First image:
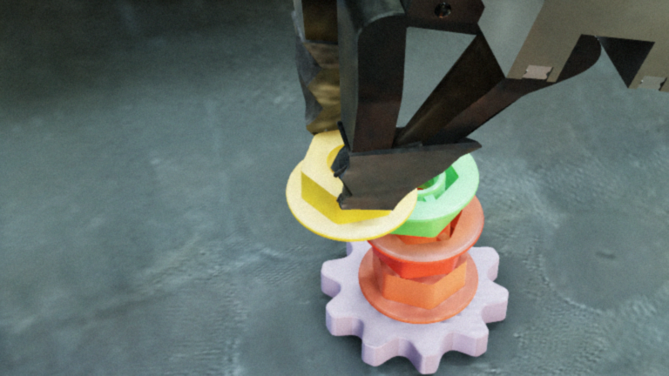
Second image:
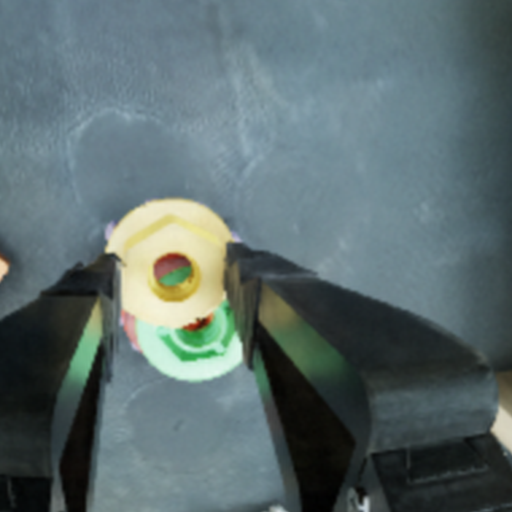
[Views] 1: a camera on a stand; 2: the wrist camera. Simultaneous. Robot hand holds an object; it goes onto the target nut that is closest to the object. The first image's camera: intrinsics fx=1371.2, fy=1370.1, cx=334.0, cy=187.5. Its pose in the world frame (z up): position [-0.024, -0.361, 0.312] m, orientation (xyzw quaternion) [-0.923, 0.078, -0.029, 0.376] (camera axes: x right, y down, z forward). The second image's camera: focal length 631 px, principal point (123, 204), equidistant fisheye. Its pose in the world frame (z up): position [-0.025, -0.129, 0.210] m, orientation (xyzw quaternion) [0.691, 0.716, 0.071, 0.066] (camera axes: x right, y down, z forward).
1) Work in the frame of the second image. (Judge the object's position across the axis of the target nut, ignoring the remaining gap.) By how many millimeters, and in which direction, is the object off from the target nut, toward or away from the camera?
21.1 mm toward the camera

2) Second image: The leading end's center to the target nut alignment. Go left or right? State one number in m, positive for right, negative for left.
+0.0024

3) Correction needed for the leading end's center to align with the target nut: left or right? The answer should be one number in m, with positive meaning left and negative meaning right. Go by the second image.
-0.0024

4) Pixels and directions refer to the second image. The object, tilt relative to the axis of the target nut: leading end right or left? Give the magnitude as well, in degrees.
Right, 0.6 degrees
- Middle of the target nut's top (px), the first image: (415, 172)
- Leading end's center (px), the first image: (351, 194)
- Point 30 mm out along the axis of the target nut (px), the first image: (419, 89)
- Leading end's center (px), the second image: (171, 262)
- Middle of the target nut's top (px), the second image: (198, 326)
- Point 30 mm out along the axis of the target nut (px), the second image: (213, 374)
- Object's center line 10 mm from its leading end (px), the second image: (173, 274)
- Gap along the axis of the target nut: 0.0039 m
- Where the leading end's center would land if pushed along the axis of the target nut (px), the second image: (169, 258)
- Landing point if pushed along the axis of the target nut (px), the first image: (351, 204)

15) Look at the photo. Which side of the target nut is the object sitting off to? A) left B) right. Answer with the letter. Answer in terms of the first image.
A

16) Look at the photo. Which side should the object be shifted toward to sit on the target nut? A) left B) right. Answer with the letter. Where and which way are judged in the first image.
B

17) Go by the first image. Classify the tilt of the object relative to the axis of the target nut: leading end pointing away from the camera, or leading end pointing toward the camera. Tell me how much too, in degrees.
Away, 0.7 degrees
